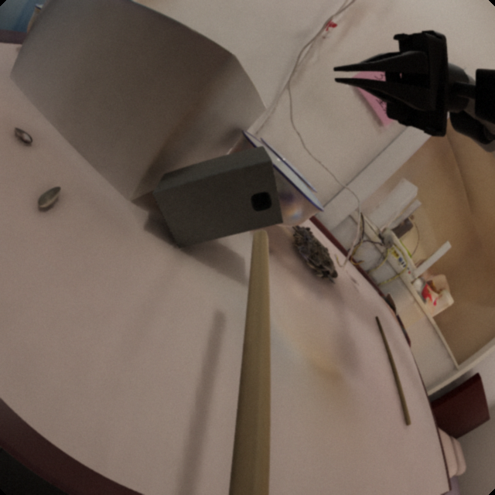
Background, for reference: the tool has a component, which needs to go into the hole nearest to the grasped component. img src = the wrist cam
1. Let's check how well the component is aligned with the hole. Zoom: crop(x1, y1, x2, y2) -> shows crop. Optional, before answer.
crop(180, 170, 290, 280)
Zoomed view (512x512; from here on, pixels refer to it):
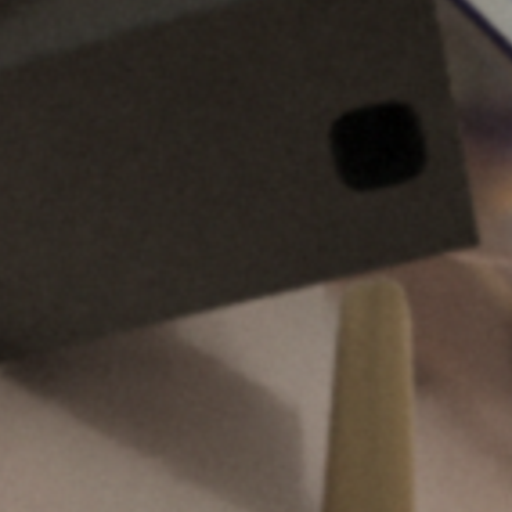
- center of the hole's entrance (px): (378, 147)
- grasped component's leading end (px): (375, 304)
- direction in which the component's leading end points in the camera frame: [0.06, -0.50, 0.86]
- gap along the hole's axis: 32.1 mm
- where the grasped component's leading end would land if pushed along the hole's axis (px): (342, 159)
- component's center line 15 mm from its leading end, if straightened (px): (396, 397)
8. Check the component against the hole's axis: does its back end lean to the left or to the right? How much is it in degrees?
6 deg left
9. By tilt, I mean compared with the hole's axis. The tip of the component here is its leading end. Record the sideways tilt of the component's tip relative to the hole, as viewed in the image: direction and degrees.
Right, 6°
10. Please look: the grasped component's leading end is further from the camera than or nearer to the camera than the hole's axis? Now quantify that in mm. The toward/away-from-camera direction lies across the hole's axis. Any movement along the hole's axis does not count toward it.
0.4 mm further
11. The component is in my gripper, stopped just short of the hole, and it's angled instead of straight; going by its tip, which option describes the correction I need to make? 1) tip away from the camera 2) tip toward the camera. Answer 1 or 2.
2
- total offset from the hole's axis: 4.8 mm
